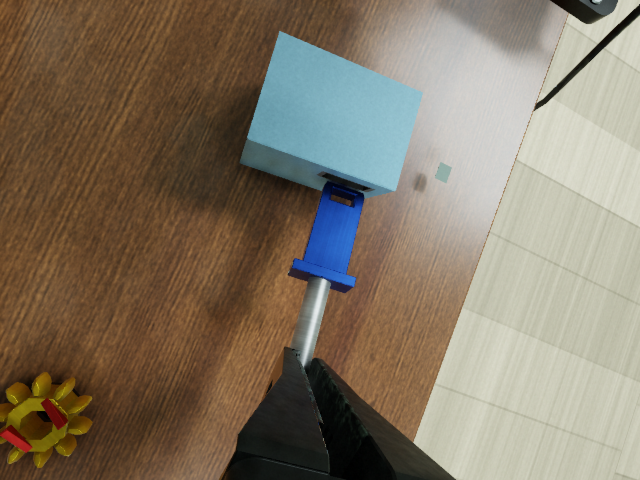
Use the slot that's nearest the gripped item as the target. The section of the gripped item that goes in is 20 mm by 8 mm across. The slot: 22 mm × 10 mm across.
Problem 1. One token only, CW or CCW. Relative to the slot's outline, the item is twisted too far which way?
CCW
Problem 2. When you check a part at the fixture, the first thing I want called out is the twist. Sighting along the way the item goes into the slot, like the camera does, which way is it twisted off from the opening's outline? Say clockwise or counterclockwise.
counterclockwise
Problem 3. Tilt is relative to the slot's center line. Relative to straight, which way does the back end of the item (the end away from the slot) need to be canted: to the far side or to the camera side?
Far side
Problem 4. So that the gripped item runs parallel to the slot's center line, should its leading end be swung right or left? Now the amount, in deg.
right, 1°
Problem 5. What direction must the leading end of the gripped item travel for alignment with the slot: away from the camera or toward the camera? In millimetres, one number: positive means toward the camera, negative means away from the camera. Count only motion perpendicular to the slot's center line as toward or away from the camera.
7
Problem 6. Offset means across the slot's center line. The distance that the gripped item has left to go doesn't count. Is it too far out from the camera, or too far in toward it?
Too far out from the camera, 7 mm.
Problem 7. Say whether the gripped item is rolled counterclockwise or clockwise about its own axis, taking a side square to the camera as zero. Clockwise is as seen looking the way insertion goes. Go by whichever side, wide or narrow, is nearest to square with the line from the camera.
clockwise
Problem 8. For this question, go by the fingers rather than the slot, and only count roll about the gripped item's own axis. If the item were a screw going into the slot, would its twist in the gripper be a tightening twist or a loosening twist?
It would be a loosening twist of 7 degrees.
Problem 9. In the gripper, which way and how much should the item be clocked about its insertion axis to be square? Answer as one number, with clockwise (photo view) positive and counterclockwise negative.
7°
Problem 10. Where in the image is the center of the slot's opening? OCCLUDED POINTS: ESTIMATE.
[345, 182]
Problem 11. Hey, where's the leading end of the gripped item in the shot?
[344, 189]
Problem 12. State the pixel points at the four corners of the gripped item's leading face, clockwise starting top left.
[327, 179], [364, 192], [360, 199], [323, 186]
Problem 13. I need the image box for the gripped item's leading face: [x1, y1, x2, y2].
[323, 179, 364, 199]
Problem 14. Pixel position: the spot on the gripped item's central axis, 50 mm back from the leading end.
[318, 287]
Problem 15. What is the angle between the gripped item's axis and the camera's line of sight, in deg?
60°
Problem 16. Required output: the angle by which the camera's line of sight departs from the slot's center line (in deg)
78°
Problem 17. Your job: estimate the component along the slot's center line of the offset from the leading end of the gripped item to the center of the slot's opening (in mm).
2 mm
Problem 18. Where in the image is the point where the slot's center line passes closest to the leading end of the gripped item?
[344, 186]
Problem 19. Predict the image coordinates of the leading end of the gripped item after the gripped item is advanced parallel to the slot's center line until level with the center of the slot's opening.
[345, 185]
